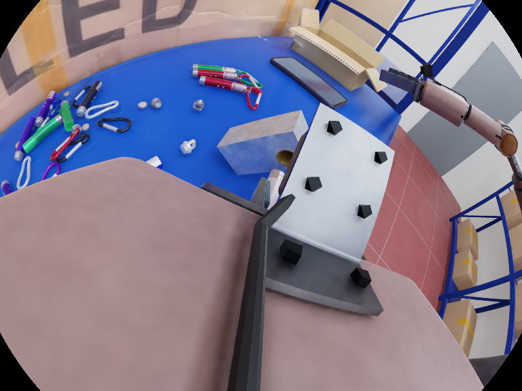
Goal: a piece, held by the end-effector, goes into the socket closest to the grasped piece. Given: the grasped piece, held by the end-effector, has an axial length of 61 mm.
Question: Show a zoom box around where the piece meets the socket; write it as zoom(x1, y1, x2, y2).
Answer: zoom(250, 120, 350, 220)
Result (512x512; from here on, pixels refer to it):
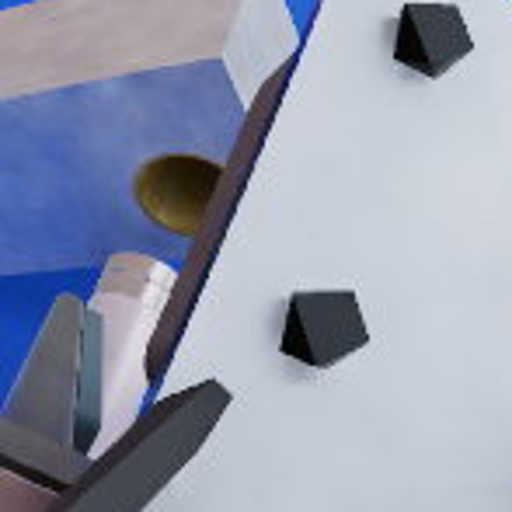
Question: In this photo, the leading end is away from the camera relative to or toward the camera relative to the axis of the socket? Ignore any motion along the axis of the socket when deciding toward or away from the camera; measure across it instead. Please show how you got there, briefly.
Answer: Leading end at (147, 266), socket at (190, 196)
Gap along the axis ≈ 7.5 mm
Pushed straight in, it lands at (160, 232)
Its miss has a component of 44.4 px away from the camera
Scale that way ≈ 4.44 px/mm
Offset = 44.4 / 4.44 = 10.0 mm
Answer: Away
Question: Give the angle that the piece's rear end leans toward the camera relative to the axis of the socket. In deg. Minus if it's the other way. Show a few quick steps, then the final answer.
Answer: Leading end at (147, 266)
10 mm back along its center line: (124, 321)
If it were straight, that would be at (129, 315)
The difference has a component of 9.0 px away from the camera
At about 4.07 px/mm, that's 9.0 / 4.07 = 2.2 mm
Its rear end leans asin(2.2 / 10) = 13° that way, so its leading end points toward the camera
Answer: -13
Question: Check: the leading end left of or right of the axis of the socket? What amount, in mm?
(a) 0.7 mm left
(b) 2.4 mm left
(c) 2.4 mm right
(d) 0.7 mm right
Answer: b
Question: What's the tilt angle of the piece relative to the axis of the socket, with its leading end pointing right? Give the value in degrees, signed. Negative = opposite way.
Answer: 2
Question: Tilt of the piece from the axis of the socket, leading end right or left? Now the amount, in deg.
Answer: Right, 2 degrees
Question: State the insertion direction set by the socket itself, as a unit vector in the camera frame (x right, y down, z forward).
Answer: [0.33, -0.78, 0.53]
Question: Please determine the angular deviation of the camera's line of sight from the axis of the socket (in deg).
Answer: 45 degrees
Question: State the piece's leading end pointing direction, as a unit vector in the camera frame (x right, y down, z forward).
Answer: [0.38, -0.87, 0.33]
